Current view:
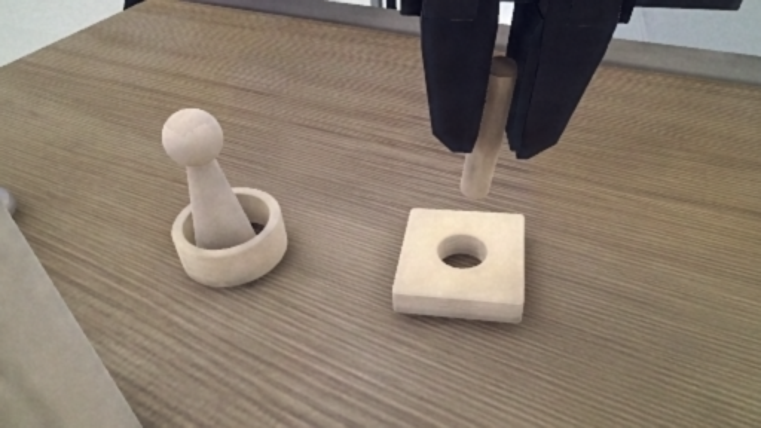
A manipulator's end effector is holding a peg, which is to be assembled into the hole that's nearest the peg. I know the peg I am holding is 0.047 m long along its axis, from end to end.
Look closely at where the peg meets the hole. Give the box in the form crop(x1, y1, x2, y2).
crop(380, 80, 650, 350)
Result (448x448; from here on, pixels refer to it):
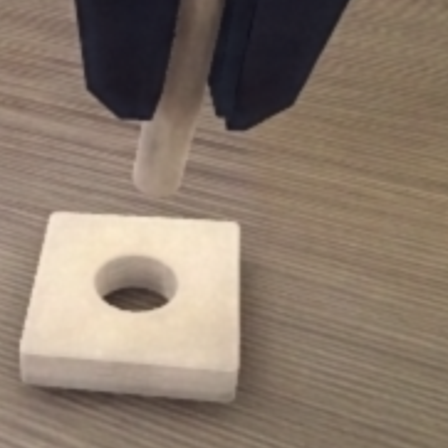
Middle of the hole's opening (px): (136, 281)
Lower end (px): (156, 181)
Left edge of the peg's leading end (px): (131, 178)
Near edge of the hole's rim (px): (134, 310)
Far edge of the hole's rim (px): (137, 253)
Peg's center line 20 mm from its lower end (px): (173, 104)
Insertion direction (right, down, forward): [0.07, 0.77, 0.64]
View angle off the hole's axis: 47 deg

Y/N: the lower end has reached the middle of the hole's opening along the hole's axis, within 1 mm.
No
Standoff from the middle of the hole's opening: 32.2 mm
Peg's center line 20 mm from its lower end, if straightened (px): (160, 89)
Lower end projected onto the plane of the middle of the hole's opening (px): (150, 303)
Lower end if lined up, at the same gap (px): (140, 159)

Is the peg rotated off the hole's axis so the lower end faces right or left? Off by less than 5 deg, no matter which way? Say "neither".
Left

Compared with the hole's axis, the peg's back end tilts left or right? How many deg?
7 deg right

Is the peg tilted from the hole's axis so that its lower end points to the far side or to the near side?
Far side

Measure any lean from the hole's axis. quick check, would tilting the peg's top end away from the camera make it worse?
no

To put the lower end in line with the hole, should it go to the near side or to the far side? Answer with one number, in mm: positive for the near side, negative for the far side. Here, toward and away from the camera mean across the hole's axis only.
-6.6

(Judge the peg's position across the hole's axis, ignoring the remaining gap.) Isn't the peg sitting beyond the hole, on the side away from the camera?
No

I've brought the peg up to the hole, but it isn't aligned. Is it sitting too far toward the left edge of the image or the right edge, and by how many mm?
The right edge, 3.1 mm

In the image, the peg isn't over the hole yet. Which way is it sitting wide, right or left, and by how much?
Right, 3.1 mm
